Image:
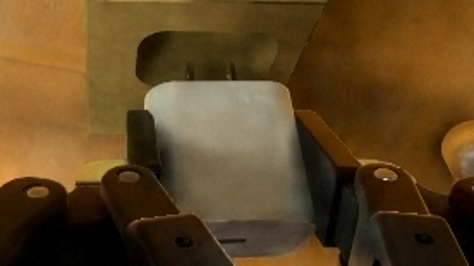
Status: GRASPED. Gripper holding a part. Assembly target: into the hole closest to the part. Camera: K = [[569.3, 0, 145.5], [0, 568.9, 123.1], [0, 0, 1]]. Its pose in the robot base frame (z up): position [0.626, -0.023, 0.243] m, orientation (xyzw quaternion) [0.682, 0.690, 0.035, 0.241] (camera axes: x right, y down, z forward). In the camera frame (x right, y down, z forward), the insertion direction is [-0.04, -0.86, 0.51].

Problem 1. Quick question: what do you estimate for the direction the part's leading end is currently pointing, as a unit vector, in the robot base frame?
[-0.57, -0.24, -0.78]
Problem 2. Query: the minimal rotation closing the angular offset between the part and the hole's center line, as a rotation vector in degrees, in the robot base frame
[0, 2, 0]
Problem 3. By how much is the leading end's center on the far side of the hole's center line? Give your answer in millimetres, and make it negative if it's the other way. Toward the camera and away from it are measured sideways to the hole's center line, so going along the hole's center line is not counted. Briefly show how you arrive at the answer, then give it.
Leading end at [209, 65], hole at [205, 61]
Gap along the axis ≈ 2.0 mm
Pushed straight in, it lands at [208, 60]
Its miss has a component of 0.8 px nearer to the camera
Scale that way ≈ 1.9 px/mm
Offset = 0.8 / 1.9 = 0.4 mm
Final answer: -0.4
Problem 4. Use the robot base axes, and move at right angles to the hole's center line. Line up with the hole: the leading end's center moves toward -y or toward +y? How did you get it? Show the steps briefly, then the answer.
Move to the right ≈ -1.2 mm, along [-0.11, 0.97, -0.22]
Move further from the camera ≈ 0.4 mm, along [0.79, -0.05, -0.61]
y: -1.2 × 0.97 + 0.4 × -0.05 = -1.2 mm
Final answer: -y
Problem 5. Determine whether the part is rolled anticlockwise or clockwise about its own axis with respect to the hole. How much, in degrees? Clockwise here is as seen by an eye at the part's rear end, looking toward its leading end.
2 degrees anticlockwise
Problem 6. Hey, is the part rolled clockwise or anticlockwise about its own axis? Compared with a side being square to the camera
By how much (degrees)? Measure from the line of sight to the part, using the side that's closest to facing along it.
12 degrees clockwise
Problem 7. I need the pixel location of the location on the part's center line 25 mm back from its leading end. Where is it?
[217, 133]
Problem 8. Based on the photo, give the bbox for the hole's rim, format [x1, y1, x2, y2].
[135, 31, 278, 87]
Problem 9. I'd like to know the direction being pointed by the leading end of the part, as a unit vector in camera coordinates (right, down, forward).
[-0.04, -0.84, 0.54]
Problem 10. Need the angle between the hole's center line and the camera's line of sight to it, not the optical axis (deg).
53
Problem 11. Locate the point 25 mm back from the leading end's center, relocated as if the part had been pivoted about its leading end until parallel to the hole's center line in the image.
[217, 134]
